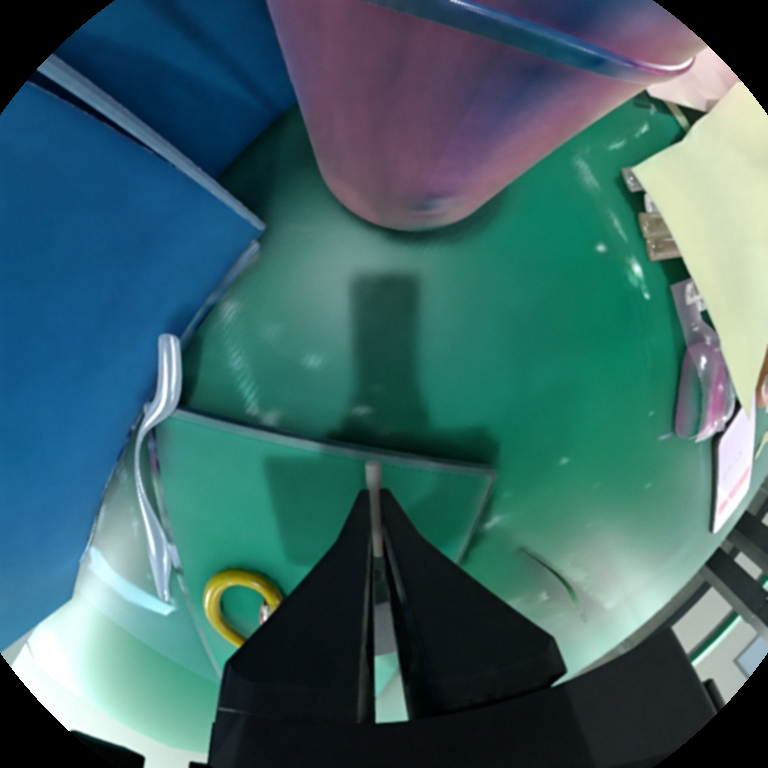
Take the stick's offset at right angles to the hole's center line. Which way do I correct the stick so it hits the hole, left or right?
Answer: left
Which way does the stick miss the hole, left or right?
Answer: right
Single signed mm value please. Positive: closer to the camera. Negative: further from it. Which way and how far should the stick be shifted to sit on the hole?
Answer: 2.5
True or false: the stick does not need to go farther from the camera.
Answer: True
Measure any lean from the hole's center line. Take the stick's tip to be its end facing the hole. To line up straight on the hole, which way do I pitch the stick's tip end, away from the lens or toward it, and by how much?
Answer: Away from the lens, 4.2°
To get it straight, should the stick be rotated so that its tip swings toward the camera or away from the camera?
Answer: Away from the camera
